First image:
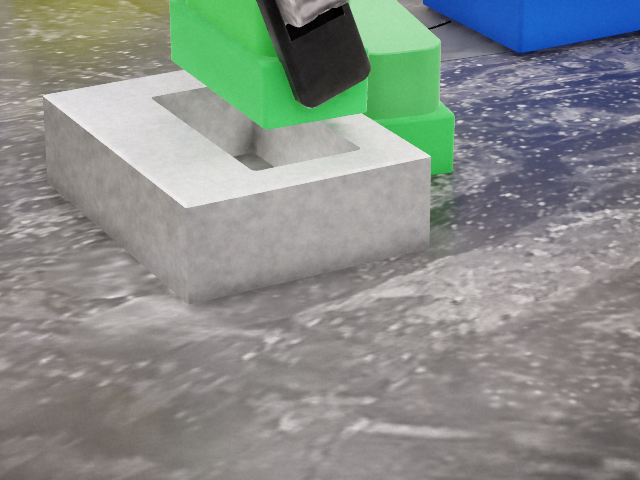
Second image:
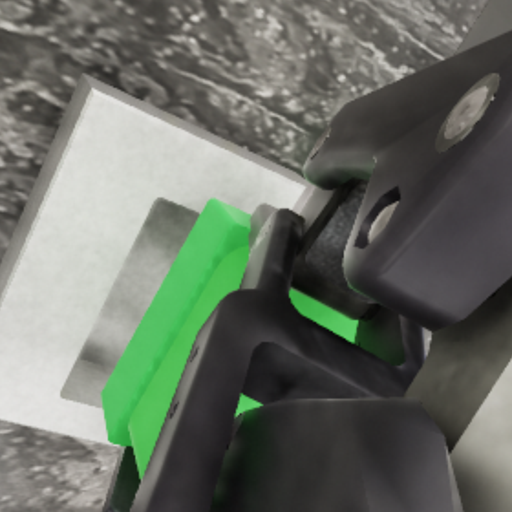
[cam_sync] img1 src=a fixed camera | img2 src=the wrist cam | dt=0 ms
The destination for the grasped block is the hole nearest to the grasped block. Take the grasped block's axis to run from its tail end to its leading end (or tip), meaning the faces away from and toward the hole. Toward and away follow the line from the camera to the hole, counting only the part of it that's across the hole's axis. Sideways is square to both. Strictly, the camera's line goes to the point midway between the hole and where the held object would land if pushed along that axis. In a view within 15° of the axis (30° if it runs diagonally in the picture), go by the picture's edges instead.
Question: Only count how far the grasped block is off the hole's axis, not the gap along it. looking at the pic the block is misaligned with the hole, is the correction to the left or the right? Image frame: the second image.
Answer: to the left

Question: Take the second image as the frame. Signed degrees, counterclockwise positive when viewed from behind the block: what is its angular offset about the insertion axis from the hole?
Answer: -2
